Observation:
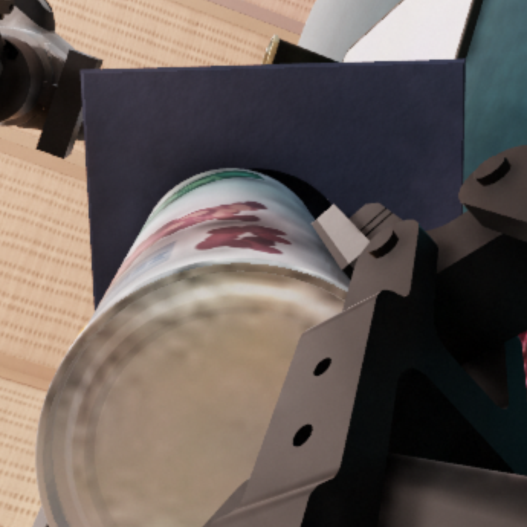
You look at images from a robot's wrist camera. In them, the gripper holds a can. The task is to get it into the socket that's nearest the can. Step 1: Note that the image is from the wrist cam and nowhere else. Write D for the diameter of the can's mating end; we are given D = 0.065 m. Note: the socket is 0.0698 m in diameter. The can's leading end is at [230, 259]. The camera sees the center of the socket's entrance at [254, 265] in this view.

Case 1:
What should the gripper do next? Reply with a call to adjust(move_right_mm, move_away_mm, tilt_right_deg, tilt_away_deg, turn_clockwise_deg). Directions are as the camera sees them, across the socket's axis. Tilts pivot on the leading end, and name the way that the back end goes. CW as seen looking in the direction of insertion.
adjust(8.3, 3.6, 0, 2, 0)
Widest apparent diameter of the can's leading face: 184 px
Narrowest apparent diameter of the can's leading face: 179 px
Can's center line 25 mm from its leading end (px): [231, 282]
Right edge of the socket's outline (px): [352, 255]
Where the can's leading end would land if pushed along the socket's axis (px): [230, 257]
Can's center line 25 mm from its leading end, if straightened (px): [231, 285]
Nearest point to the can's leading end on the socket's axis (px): [255, 267]
